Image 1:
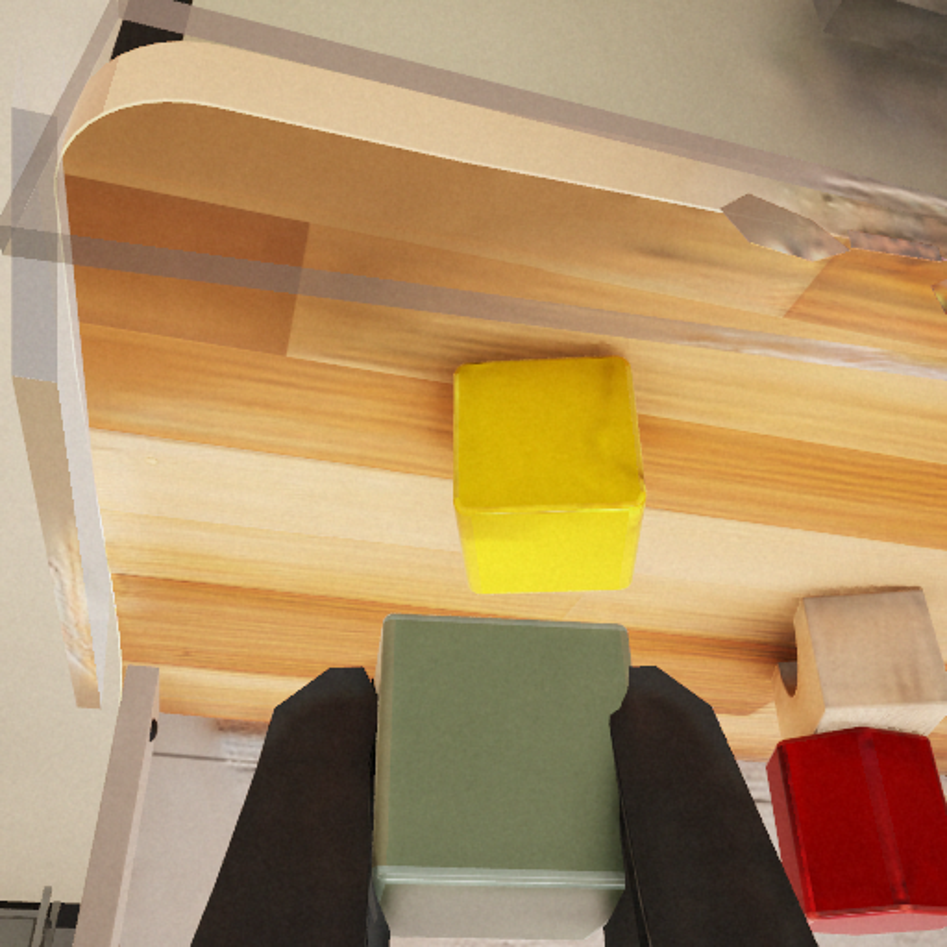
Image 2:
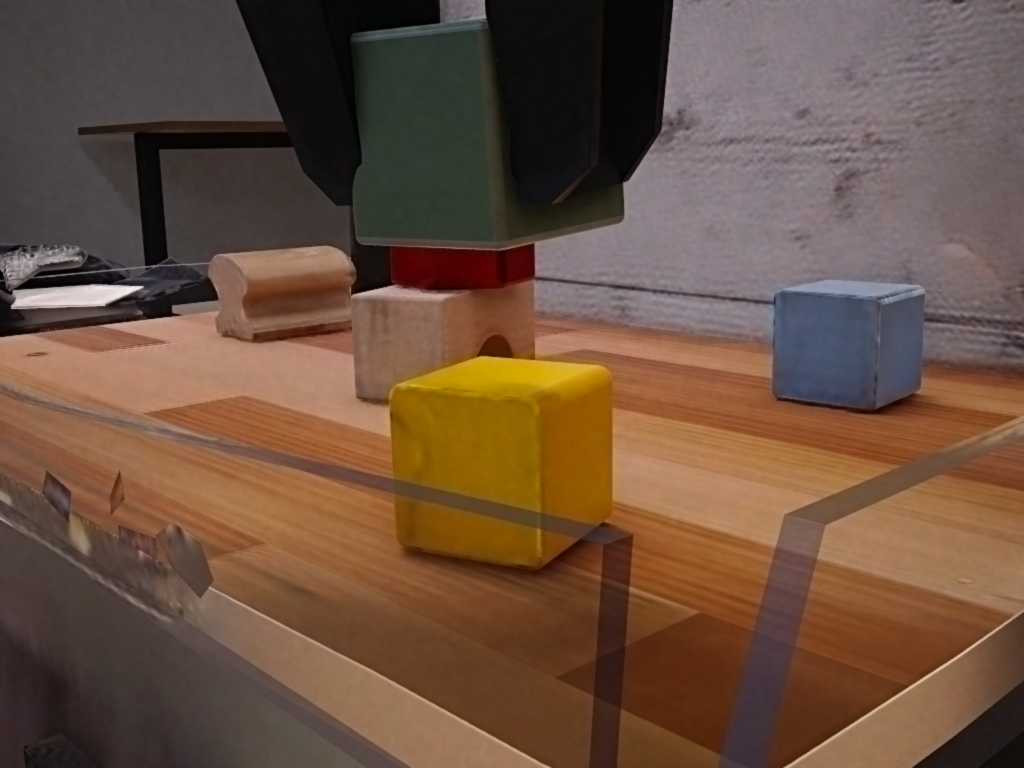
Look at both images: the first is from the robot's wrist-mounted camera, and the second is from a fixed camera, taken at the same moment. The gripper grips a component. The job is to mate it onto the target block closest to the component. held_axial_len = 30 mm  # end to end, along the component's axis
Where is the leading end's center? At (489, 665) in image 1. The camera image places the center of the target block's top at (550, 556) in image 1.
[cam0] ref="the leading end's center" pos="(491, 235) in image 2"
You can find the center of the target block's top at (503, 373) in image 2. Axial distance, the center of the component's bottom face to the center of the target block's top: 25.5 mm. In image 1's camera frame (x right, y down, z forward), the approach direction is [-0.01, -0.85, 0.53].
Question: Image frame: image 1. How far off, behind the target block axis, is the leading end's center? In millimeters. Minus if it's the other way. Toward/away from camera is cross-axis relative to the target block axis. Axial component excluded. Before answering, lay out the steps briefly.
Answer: Image 1: leading end at (489, 665), target block at (550, 556)
Image 2: leading end at (491, 235), target block at (503, 373)
Let g be the gap along the axis, d the offset away from image 1's camera, and s the offset to the right in image 1
s ≈ -9.4 mm
In image 1 it looks 13.8 mm out along the axis: 0.89 g + 0.45 d + 0.02 s = 13.8
In image 2 it looks -1.3 mm across the axis (right is positive): 0.49 d - 0.87 s = -1.3
Solving: g = 25.5 mm, d = -19.3 mm
Final answer: -19.3

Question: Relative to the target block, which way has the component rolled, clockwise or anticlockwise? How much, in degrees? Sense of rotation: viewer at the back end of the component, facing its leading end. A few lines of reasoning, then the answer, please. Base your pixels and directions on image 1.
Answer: Across its leading end, its midline runs from (376, 659) to (598, 671)
Matched to the target block, that would run from (377, 669) to (602, 661)
So it's rolled about 12° clockwise
Final answer: clockwise, 12°

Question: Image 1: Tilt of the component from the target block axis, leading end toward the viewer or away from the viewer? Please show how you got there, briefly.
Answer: If it were straight, the component would be seen about 69° from end-on
It's seen about 65° from end-on
Its back end leans 69 - 65 = 4° toward the viewer, so its leading end points away from the viewer
Final answer: away

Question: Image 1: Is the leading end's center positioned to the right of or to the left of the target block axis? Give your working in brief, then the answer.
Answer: Leading end at (489, 665), target block at (550, 556)
Gap along the axis ≈ 25.5 mm
Pushed straight on, it lands at (486, 497)
Its miss has a component of 61.5 px to the left
Scale that way ≈ 6.54 px/mm
Offset = 61.5 / 6.54 = 9.4 mm
Final answer: left

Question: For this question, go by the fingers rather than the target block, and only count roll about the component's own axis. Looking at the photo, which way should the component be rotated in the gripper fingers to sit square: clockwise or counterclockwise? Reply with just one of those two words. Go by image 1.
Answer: counterclockwise
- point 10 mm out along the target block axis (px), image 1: (553, 613)
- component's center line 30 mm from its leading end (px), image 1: (494, 913)
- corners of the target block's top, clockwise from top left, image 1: (455, 514), (646, 506), (631, 591), (470, 597)
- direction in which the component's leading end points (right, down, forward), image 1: [-0.01, -0.81, 0.59]
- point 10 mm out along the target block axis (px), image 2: (501, 316)
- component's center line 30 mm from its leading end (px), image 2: (478, 27)
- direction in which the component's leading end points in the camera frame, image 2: [0.06, 0.96, 0.26]
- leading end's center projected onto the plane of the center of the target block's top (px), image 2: (495, 400)

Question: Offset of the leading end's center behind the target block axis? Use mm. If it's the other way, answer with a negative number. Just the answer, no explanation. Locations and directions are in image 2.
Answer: -21.4

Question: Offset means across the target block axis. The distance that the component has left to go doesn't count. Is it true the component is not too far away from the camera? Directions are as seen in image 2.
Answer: Yes
